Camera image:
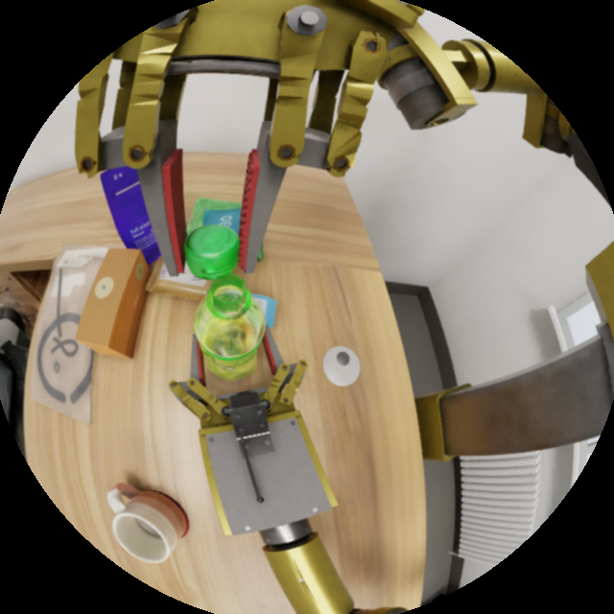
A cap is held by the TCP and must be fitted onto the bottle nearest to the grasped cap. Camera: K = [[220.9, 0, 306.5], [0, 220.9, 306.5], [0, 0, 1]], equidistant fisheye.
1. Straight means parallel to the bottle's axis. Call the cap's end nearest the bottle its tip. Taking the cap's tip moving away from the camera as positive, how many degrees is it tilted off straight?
-10.4°

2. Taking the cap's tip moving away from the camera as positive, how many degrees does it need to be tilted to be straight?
10.4°

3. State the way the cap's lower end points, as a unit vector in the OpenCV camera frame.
[-0.26, 0.60, 0.76]

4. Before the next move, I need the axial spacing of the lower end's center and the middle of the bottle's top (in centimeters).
2.41 cm

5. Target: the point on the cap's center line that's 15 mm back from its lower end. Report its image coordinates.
[211, 240]

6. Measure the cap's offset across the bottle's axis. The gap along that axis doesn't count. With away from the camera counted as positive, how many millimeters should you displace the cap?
-3.3 mm

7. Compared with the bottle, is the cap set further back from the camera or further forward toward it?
Further back

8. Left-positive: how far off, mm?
9.0 mm

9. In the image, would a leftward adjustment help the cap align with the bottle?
No

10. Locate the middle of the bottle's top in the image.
[228, 288]

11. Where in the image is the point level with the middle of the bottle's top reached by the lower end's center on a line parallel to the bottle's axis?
[214, 285]
